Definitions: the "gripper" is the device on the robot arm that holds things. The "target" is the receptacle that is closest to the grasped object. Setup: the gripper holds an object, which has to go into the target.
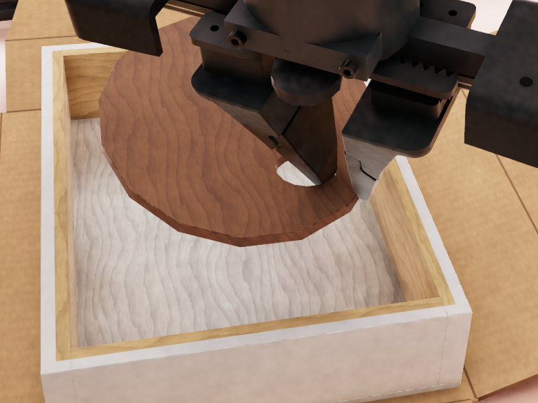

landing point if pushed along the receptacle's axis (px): (240, 156)
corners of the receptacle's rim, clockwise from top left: (62, 55), (335, 35), (440, 297), (69, 349)
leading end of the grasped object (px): (240, 117)
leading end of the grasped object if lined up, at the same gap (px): (228, 122)

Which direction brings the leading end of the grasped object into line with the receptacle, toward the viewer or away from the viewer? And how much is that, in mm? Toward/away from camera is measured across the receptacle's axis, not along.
3.6 mm toward

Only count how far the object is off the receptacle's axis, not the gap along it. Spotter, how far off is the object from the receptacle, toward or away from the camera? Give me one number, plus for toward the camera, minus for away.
-3.6 mm

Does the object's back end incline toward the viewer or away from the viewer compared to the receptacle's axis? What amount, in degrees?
1.3° away
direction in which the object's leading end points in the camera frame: [-0.08, 0.83, 0.55]
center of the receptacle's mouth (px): (228, 161)
